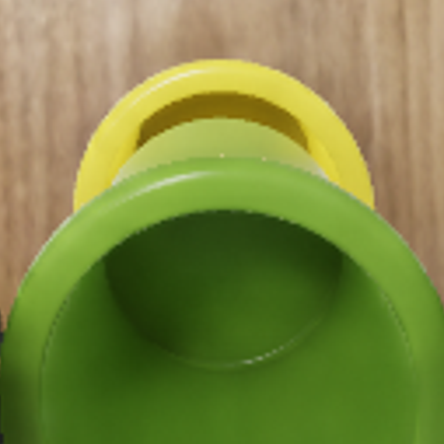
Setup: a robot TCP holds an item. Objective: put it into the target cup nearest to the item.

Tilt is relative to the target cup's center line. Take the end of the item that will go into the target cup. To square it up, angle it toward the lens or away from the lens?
Away from the lens

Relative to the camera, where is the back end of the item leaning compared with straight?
Away from the camera

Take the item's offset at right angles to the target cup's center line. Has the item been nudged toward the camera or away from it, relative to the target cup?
Toward it

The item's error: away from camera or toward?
Toward the camera.
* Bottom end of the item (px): (221, 241)
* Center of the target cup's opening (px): (222, 218)
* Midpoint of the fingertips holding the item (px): (225, 353)
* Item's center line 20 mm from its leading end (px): (224, 315)
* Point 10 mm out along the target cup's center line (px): (223, 239)
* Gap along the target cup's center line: 17.0 mm
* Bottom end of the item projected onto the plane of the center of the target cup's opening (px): (221, 205)
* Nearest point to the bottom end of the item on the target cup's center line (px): (223, 255)
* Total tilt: 5°
